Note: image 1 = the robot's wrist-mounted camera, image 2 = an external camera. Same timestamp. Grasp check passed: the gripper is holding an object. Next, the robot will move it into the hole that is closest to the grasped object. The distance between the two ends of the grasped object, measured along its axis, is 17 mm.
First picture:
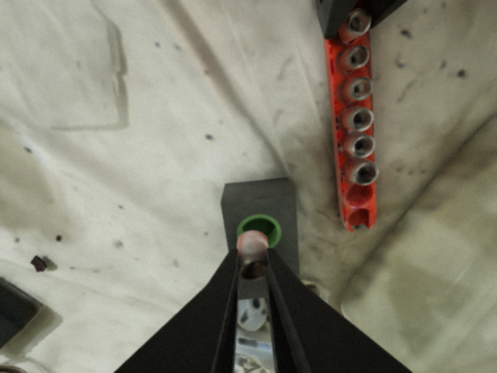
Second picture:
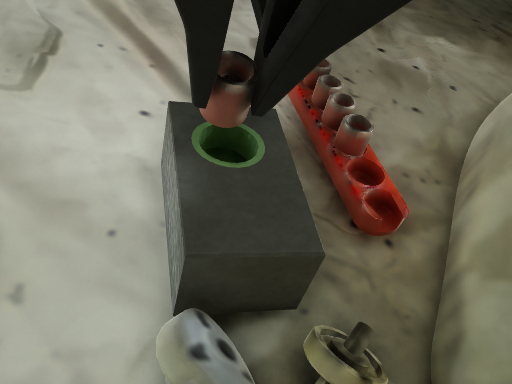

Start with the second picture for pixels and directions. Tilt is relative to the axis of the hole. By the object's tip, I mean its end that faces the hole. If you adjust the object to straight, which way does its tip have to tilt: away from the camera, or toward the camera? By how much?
Toward the camera, 12 degrees

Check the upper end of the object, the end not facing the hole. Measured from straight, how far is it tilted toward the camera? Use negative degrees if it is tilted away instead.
12°

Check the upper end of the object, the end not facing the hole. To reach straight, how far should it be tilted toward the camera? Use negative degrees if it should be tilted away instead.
-12°

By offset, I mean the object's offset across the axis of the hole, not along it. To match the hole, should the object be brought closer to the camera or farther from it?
Closer

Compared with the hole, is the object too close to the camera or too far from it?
Too far

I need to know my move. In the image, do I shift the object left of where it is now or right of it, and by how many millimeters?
Right of it, 3.8 mm

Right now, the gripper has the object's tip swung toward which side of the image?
Left

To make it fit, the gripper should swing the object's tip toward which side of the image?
Right
